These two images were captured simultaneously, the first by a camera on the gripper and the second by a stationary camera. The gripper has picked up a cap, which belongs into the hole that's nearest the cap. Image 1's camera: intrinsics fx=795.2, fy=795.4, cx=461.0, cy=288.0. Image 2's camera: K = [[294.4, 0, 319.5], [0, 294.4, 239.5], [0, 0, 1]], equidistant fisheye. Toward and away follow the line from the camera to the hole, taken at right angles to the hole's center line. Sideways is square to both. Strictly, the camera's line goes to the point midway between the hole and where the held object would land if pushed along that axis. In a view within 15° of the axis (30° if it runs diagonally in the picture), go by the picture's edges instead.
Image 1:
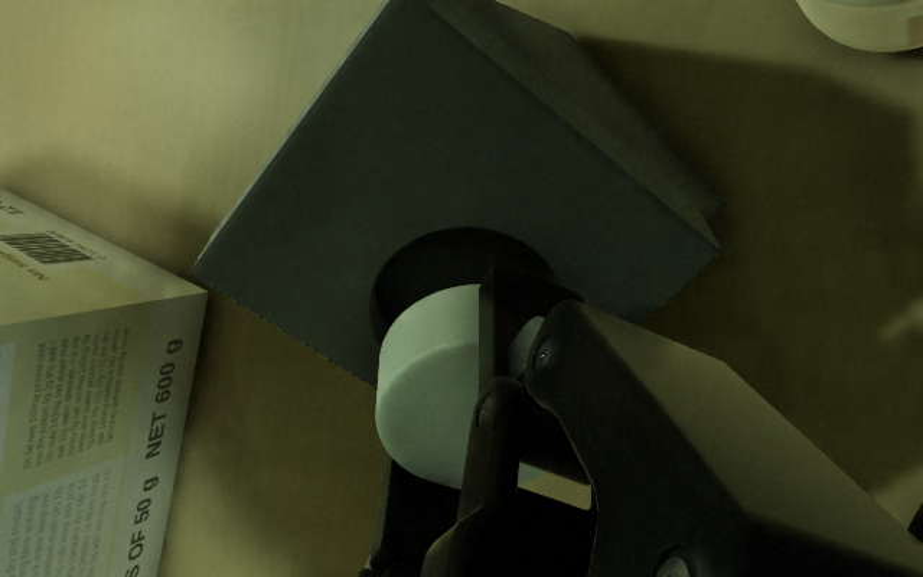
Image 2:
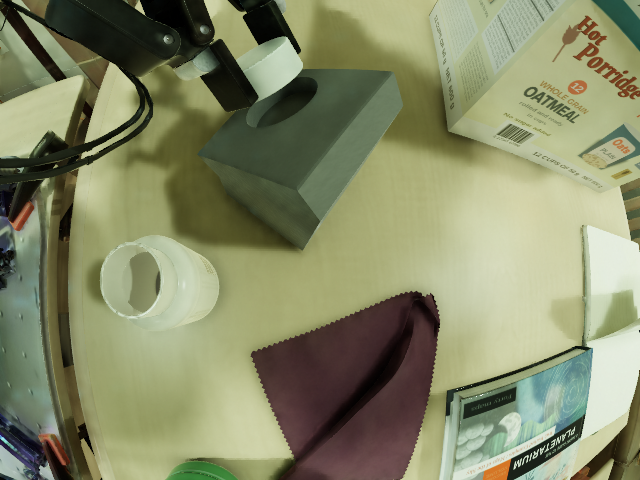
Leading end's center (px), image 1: [478, 363]
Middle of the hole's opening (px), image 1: [466, 314]
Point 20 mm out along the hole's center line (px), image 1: [465, 365]
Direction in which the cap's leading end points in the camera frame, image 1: [-0.02, -0.59, 0.81]
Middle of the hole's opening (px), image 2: [280, 100]
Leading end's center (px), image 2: [268, 82]
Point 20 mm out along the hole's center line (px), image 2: [263, 72]
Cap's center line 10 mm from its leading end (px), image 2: [258, 68]
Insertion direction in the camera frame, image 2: [0.39, 0.47, 0.80]
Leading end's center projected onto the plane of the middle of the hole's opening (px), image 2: [276, 96]
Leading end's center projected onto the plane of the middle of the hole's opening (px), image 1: [478, 336]
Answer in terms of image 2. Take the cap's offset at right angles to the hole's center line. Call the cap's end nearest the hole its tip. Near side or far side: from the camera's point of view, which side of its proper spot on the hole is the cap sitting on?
Far side
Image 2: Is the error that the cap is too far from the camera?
Yes
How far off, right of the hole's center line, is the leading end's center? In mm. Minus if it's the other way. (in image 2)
-0.6
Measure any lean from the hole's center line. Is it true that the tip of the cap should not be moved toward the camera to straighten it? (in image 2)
Yes
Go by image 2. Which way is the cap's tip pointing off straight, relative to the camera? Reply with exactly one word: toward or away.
toward
